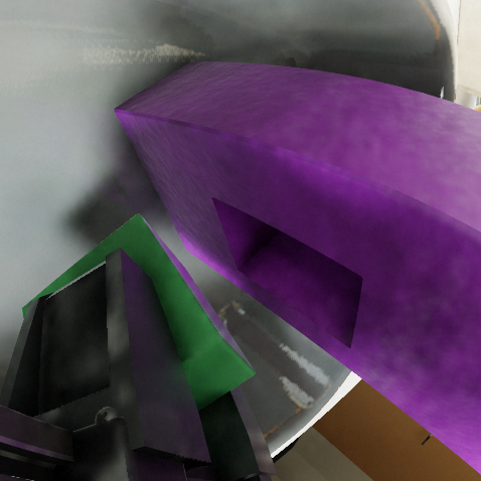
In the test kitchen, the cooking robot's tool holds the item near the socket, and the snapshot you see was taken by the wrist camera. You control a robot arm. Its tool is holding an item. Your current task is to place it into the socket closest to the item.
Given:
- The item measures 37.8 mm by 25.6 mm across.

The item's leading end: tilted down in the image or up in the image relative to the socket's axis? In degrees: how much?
7° down
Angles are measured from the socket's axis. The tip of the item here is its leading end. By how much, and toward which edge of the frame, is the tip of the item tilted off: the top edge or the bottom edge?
7° toward the bottom edge
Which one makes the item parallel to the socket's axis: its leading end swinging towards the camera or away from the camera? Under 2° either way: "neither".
away
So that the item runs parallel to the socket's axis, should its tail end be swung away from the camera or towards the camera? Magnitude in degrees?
14° towards
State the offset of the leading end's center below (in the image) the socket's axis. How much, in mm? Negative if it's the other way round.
-11
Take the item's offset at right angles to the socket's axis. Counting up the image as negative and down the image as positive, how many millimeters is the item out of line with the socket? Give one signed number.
-11 mm
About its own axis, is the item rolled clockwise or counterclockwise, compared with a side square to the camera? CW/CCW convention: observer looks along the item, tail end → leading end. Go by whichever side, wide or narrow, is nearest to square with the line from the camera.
counterclockwise
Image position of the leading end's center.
(197, 291)
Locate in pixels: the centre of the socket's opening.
(284, 272)
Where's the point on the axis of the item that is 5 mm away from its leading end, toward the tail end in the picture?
(179, 304)
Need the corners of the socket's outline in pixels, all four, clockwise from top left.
(211, 196), (363, 277), (350, 349), (237, 269)
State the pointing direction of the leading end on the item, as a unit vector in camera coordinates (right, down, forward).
[0.79, -0.60, -0.12]
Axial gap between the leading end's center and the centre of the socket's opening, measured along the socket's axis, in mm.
19 mm
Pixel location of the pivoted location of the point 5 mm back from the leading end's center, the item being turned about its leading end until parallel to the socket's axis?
(180, 306)
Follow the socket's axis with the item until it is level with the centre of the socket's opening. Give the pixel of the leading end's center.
(256, 236)
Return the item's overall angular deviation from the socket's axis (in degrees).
16
